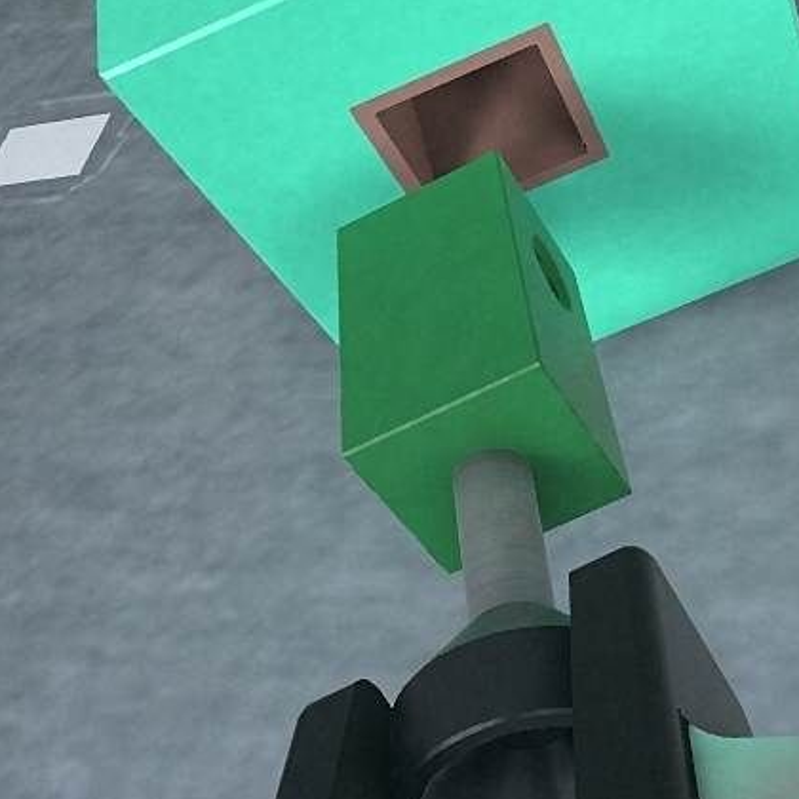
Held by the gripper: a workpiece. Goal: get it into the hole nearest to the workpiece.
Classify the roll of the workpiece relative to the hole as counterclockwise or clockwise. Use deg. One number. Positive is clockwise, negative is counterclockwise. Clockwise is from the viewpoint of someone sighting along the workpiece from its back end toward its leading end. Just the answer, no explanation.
-5
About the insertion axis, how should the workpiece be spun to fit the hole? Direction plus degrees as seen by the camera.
CW 5°
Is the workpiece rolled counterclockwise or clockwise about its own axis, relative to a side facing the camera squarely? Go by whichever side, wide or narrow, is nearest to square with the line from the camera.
Counterclockwise
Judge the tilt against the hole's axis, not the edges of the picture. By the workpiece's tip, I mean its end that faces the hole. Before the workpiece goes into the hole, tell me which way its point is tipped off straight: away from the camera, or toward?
Away
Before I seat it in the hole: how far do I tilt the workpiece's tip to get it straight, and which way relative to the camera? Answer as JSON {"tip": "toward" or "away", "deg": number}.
{"tip": "toward", "deg": 13}
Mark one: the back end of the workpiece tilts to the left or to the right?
left
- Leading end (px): (458, 251)
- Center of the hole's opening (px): (486, 134)
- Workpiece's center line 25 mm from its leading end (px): (479, 388)
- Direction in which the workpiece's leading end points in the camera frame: [-0.14, -0.59, 0.80]
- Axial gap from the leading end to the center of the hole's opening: 19.2 mm
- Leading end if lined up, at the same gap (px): (518, 239)
